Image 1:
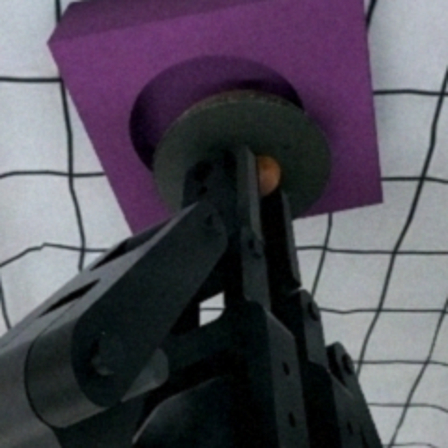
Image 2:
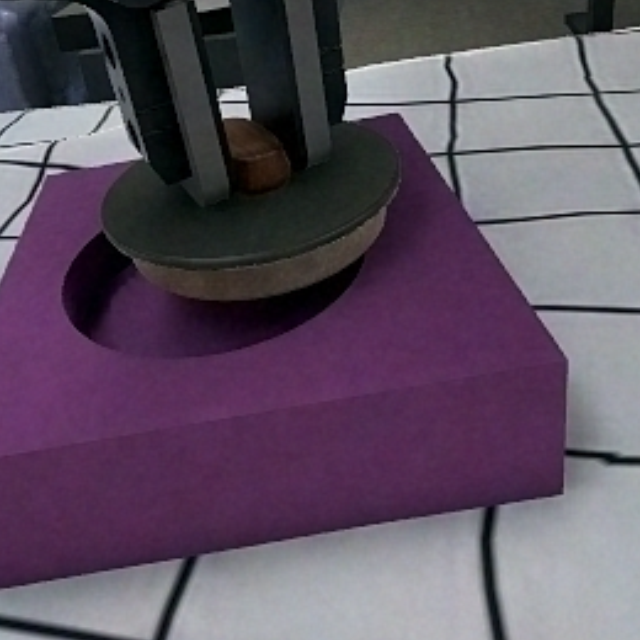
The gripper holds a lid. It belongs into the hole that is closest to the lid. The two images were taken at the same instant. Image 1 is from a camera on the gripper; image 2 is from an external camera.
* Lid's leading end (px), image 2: (257, 225)
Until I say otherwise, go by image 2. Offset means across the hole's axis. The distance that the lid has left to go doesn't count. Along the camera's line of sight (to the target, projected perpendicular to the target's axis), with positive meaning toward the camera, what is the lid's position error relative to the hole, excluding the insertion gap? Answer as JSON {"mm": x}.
{"mm": -6}
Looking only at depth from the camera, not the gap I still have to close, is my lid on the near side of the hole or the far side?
It's on the far side.
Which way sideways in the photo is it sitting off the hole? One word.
right
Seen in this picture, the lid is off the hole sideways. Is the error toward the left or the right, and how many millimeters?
Toward the right, 10 mm
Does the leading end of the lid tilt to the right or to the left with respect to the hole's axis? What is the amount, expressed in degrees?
0°
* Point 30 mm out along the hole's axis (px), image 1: (218, 194)
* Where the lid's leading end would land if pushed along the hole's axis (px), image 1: (241, 147)
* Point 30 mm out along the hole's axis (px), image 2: (181, 116)
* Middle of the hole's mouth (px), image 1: (219, 130)
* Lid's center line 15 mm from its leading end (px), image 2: (244, 160)
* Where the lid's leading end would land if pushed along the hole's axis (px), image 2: (258, 229)
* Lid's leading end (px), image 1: (242, 149)
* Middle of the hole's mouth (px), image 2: (212, 253)
